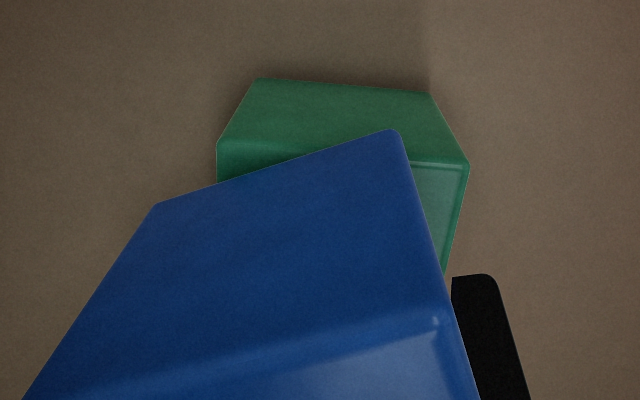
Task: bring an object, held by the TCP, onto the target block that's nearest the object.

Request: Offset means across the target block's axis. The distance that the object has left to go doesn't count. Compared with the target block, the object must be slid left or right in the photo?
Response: Right
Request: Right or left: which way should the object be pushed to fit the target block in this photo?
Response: It should be pushed to the right.
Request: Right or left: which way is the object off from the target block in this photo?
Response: It's off to the left.
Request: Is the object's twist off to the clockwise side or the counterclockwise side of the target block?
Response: counterclockwise
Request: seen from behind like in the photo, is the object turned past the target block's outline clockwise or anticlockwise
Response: anticlockwise
